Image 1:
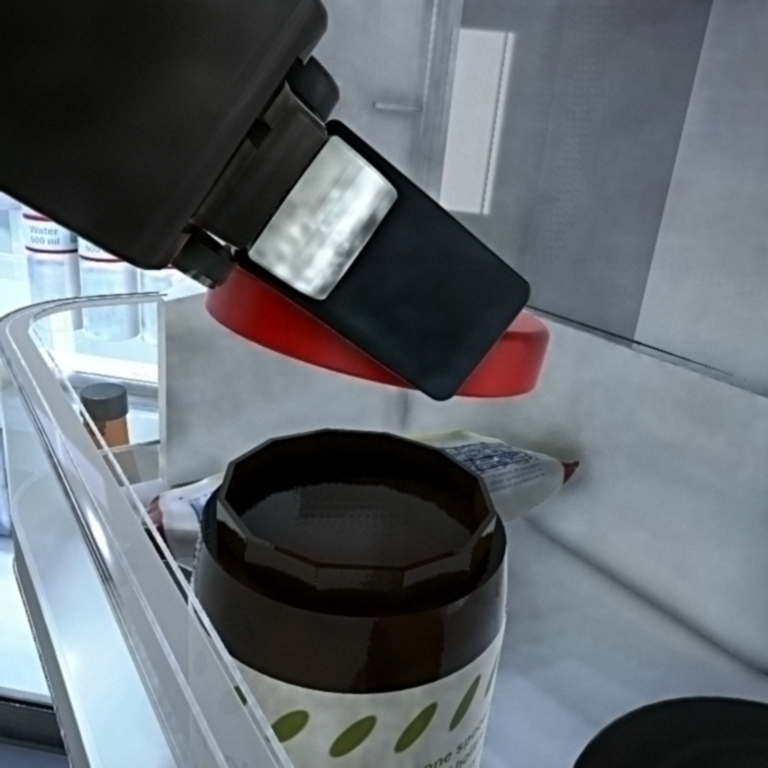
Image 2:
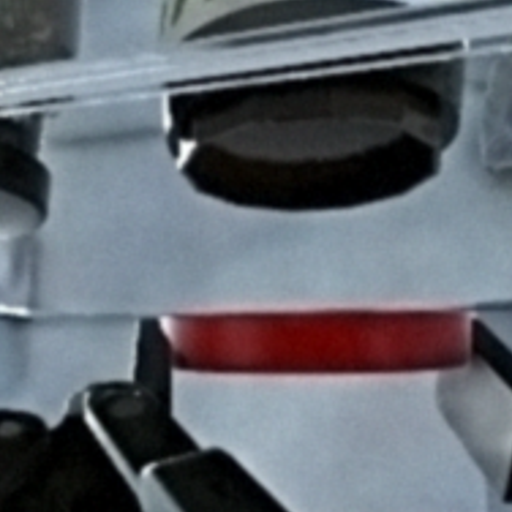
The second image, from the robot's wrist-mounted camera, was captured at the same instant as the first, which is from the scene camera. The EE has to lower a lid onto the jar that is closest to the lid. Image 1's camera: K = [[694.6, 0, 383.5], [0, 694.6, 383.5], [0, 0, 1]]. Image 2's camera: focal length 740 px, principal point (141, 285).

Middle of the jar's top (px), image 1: (358, 486)
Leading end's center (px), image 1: (373, 338)
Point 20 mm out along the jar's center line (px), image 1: (367, 398)
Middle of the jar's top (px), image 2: (306, 172)
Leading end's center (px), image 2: (308, 314)
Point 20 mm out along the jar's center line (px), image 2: (306, 258)
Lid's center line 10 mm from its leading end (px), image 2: (309, 360)
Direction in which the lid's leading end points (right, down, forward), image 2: [-0.02, -1.00, 0.05]
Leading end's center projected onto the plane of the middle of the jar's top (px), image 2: (309, 172)
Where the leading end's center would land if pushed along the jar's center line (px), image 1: (358, 485)
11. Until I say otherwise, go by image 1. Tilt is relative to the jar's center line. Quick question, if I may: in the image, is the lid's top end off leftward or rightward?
It is off 8.2° rightward.
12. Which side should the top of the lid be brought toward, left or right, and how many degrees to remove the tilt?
Left, 8.2°
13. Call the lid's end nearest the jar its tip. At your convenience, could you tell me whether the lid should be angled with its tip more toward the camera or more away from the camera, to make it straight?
Away
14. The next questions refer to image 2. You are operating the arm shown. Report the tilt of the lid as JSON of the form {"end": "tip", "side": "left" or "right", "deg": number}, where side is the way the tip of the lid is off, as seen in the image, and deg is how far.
{"end": "tip", "side": "left", "deg": 2.0}
